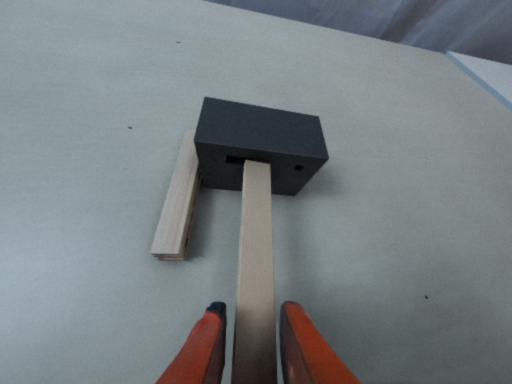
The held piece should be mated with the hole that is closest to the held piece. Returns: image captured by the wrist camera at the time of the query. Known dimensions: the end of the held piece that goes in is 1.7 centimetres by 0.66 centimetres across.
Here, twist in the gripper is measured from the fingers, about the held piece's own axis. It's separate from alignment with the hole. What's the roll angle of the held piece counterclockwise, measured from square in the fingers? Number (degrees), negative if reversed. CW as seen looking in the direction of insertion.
-11.4

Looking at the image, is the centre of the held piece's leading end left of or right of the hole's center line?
right

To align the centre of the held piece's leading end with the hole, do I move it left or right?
left

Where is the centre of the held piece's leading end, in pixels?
x=257, y=164

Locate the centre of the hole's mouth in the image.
x=239, y=160

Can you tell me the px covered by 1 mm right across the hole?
1.5

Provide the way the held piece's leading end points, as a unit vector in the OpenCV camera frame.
[0.02, -0.89, 0.46]

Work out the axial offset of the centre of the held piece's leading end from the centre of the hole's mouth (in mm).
2.6

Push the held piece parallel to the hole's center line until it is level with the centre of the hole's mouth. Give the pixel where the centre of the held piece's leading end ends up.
x=257, y=161

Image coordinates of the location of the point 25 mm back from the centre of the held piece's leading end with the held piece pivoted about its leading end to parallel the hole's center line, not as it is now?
x=256, y=197
